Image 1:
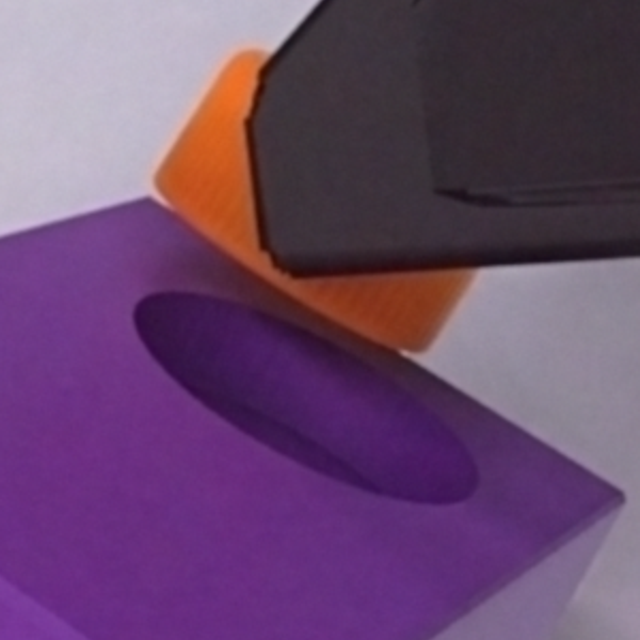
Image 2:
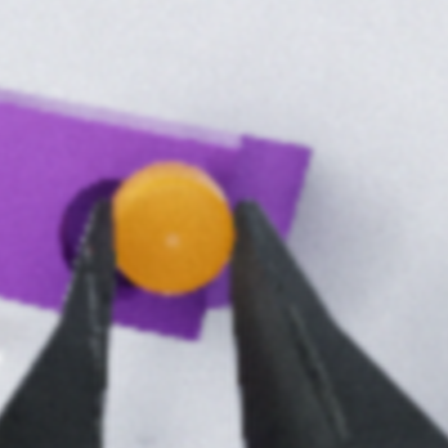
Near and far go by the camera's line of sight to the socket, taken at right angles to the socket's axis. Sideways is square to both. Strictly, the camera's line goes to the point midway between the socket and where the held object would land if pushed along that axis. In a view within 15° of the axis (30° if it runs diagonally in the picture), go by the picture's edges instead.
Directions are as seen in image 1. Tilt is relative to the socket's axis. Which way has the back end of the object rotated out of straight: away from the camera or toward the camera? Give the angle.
Away from the camera, 8°
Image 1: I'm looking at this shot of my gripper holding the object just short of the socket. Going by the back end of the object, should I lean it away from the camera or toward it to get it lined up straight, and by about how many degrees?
Toward the camera, 8°
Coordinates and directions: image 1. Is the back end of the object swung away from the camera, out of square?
Yes
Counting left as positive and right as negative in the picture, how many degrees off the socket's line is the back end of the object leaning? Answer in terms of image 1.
-5°
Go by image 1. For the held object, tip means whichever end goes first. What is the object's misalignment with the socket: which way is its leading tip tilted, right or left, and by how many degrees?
Left, 5 degrees
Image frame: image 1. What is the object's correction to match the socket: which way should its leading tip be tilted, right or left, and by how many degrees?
Right, 5 degrees
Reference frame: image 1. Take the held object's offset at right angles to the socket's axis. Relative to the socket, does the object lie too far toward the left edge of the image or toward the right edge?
It lies too far toward the left edge.
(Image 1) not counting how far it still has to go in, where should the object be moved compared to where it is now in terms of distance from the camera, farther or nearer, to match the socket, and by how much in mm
nearer, 9.6 mm
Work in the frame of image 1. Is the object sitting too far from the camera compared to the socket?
Yes
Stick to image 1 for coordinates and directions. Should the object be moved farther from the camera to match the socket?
No
